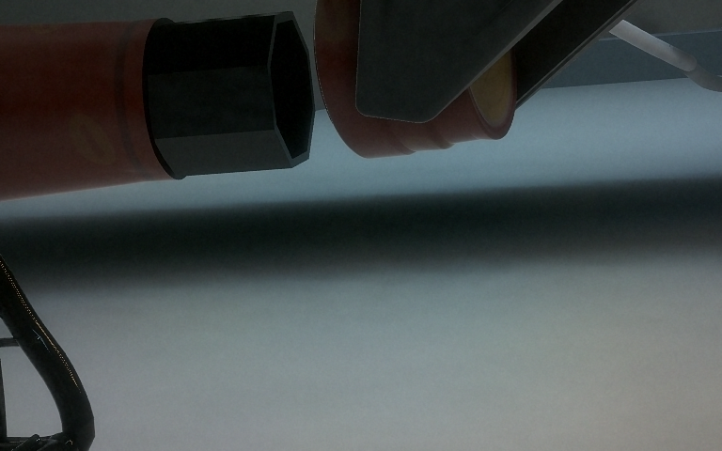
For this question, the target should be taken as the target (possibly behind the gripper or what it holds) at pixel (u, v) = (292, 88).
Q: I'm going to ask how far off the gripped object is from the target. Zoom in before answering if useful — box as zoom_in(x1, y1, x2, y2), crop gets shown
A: zoom_in(160, 0, 440, 280)
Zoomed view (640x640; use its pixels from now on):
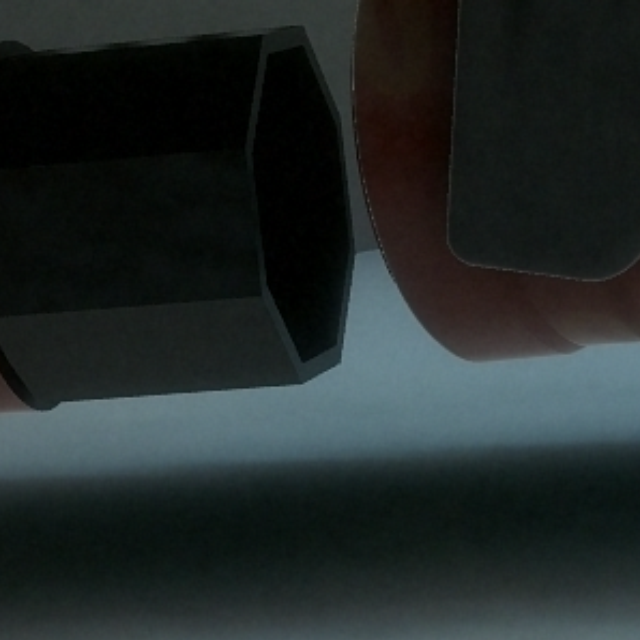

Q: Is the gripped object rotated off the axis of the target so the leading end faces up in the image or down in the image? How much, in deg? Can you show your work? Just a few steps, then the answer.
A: Leading end at [426, 147]
10 mm back along its center line: [555, 127]
If it were straight, that would be at [560, 135]
The difference has a component of 8.5 px up in the image
At about 14.04 px/mm, that's 8.5 / 14.04 = 0.6 mm
Its tail end leans asin(0.6 / 10) = 3° that way, so its leading end points down in the image
Answer: 3° down

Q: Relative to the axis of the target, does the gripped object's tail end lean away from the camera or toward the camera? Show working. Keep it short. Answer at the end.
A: If it were straight, the gripped object would be seen about 75° from end-on
It's seen about 69° from end-on
Its tail end leans 75 - 69 = 6° toward the camera, so its leading end points away from the camera
Answer: toward

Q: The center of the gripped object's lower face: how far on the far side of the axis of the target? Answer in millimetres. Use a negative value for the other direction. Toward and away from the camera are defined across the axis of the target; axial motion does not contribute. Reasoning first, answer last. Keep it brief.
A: Leading end at [426, 147], target at [303, 202]
Gap along the axis ≈ 9.1 mm
Pushed straight on, it lands at [305, 158]
Its miss has a component of 6.5 px away from the camera
Scale that way ≈ 3.87 px/mm
Offset = 6.5 / 3.87 = 1.7 mm
Answer: +1.7

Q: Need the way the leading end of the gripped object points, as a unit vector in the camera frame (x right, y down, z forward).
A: [-0.93, 0.11, 0.36]
